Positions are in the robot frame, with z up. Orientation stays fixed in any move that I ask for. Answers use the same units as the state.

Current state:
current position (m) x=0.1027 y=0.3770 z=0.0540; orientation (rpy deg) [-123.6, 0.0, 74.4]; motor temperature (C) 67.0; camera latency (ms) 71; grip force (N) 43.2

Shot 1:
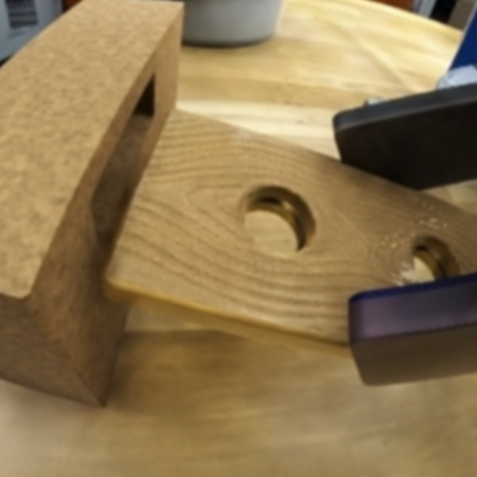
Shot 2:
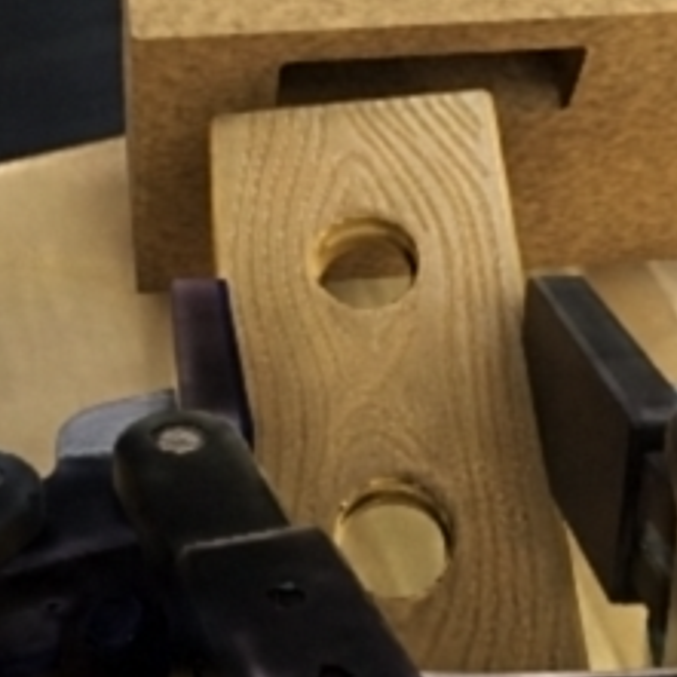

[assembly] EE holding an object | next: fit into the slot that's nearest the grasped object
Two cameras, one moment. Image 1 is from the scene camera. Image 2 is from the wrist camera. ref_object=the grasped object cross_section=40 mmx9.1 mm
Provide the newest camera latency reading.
71 ms
